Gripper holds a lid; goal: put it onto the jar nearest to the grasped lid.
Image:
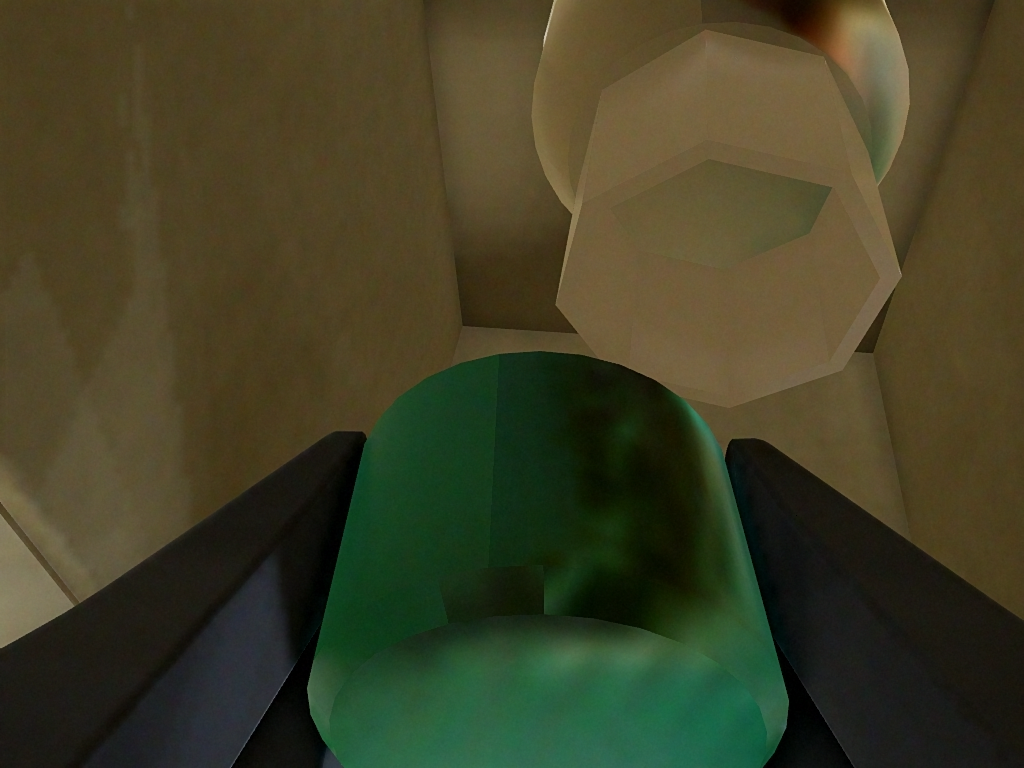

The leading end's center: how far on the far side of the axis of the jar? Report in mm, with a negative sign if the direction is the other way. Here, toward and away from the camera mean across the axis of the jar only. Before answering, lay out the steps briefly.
Leading end at (542, 498), jar at (719, 292)
Gap along the axis ≈ 10.6 mm
Pushed straight on, it lands at (557, 409)
Its miss has a component of 128.3 px away from the camera
Scale that way ≈ 8.29 px/mm
Offset = 128.3 / 8.29 = 15.5 mm
Answer: 15.5
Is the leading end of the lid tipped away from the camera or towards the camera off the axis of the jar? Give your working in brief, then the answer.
If it were straight, the lid would be seen about 54° from end-on
It's seen about 45° from end-on
Its tail end leans 54 - 45 = 9° towards the camera, so its leading end points away from the camera
Answer: Away
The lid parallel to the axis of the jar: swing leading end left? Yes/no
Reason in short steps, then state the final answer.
Leading end at (542, 498)
20 mm back along its center line: (540, 708)
If it were straight, that would be at (505, 726)
The difference has a component of 35.4 px right
At about 14.44 px/mm, that's 35.4 / 14.44 = 2.5 mm
Its tail end leans asin(2.5 / 20) = 7° that way, so its leading end points left
Answer: No
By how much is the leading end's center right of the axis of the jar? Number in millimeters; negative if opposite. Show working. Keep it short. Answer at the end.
Leading end at (542, 498), jar at (719, 292)
Gap along the axis ≈ 10.6 mm
Pushed straight on, it lands at (557, 409)
Its miss has a component of 151.3 px left
Scale that way ≈ 11.51 px/mm
Offset = 151.3 / 11.51 = 13.1 mm
Answer: -13.1
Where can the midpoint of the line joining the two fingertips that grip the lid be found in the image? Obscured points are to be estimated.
(544, 491)
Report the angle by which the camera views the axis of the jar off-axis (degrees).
39°
